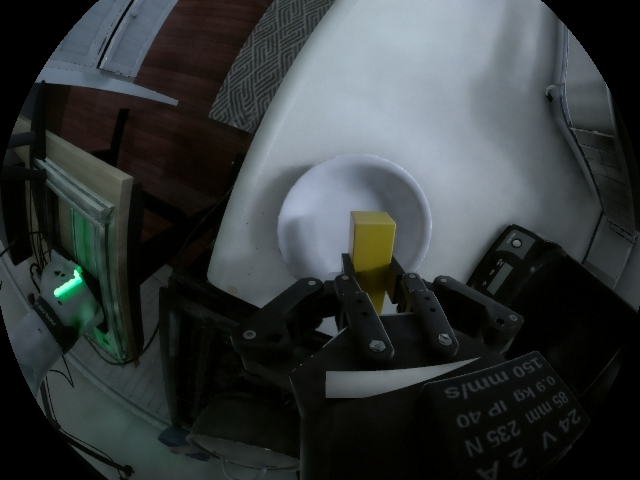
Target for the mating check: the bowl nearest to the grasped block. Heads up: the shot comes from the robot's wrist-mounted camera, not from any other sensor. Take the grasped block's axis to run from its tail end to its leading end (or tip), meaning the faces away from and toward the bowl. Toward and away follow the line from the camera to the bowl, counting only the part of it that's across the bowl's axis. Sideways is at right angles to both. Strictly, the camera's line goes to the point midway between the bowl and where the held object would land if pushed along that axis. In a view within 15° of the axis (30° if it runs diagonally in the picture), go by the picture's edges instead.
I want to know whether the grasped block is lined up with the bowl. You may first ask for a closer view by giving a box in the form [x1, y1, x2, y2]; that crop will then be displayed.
[200, 120, 460, 380]
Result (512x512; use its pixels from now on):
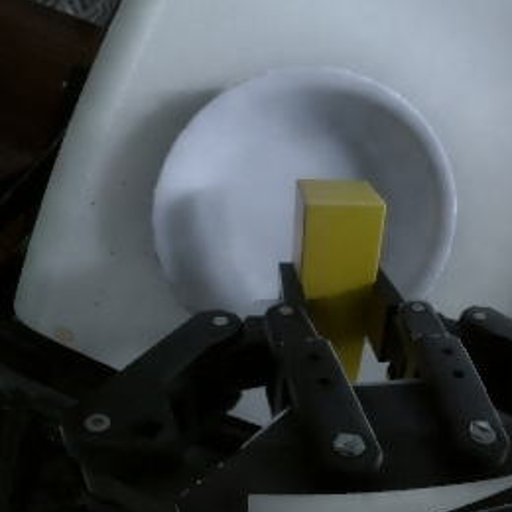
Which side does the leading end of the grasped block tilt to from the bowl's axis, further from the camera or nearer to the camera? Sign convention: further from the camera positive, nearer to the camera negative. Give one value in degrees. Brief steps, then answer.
If it were straight, the grasped block would be seen about 28° from end-on
It's seen about 31° from end-on
Its tail end leans 31 - 28 = 3° further from the camera, so its leading end points nearer to the camera
Answer: -3
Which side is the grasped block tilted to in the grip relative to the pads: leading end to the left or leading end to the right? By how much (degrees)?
1° left
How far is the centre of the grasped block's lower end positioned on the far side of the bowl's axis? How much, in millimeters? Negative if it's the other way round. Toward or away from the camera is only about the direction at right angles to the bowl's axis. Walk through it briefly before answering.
Leading end at (323, 277), bowl at (311, 229)
Gap along the axis ≈ 19.5 mm
Pushed straight in, it lands at (316, 257)
Its miss has a component of 28.1 px further from the camera
Scale that way ≈ 2.11 px/mm
Offset = 28.1 / 2.11 = 13.3 mm
Answer: 13.3
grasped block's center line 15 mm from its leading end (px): (329, 296)
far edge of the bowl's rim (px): (353, 342)
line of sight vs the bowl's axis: 22°
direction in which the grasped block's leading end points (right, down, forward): [0.01, -0.40, 0.92]
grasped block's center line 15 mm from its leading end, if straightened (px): (329, 294)
